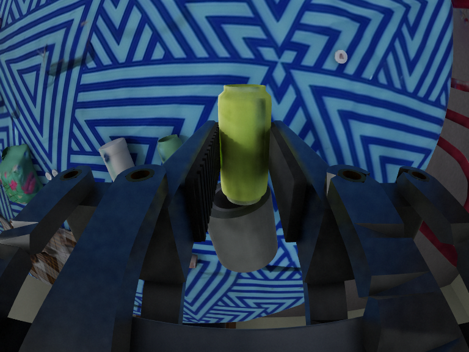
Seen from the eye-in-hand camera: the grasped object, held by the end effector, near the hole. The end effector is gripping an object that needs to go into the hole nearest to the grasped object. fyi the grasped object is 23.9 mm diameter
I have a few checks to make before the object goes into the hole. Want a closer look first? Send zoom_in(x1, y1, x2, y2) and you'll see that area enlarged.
zoom_in(100, 40, 310, 250)
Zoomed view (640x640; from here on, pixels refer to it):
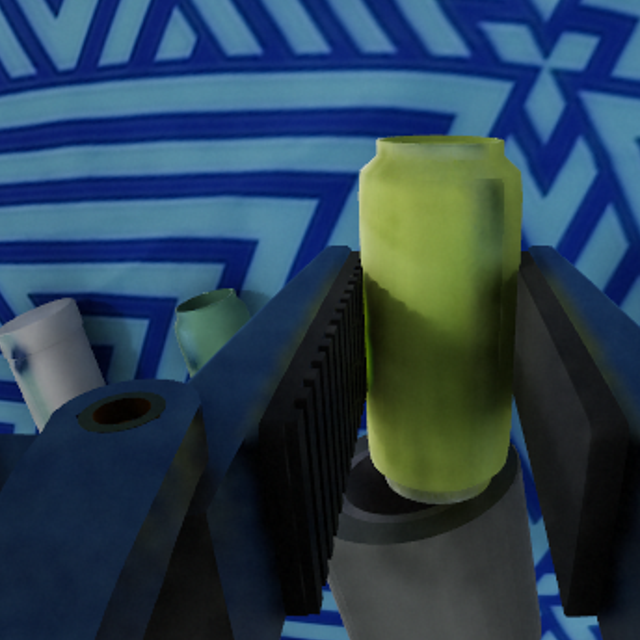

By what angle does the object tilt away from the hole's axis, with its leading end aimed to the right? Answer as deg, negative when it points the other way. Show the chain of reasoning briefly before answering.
Leading end at [438, 473]
50 mm back along its center line: [440, 180]
If it were straight, that would be at [375, 186]
The difference has a component of 64.9 px to the right
At about 6.87 px/mm, that's 64.9 / 6.87 = 9.4 mm
Its rear end leans asin(9.4 / 50) = 11° that way, so its leading end points to the left
Answer: -11

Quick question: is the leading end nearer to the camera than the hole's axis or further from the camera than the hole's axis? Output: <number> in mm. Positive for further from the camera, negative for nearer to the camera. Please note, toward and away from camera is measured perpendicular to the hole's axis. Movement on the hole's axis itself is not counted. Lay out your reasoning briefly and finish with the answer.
Leading end at [438, 473], hole at [408, 474]
Gap along the axis ≈ 2.7 mm
Pushed straight in, it lands at [441, 486]
Its miss has a component of 19.3 px nearer to the camera
Scale that way ≈ 3.0 px/mm
Offset = 19.3 / 3.0 = 6.4 mm
Answer: -6.4

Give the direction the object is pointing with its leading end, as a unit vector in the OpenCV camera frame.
[0.01, 0.89, 0.47]

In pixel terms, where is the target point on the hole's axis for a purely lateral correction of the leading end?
[405, 461]
